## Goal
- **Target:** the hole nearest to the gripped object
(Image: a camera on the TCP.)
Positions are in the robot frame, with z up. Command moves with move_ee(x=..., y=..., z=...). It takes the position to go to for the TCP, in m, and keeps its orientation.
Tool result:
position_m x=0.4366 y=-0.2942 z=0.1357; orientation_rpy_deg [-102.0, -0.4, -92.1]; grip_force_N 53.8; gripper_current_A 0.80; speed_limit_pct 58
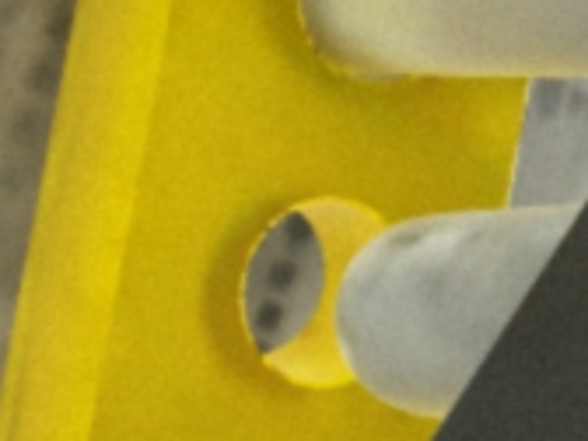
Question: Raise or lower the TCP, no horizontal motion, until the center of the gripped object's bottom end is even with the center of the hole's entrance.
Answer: move_ee(x=0.4366, y=-0.2942, z=0.1155)
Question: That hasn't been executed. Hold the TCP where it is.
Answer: move_ee(x=0.4366, y=-0.2942, z=0.1357)
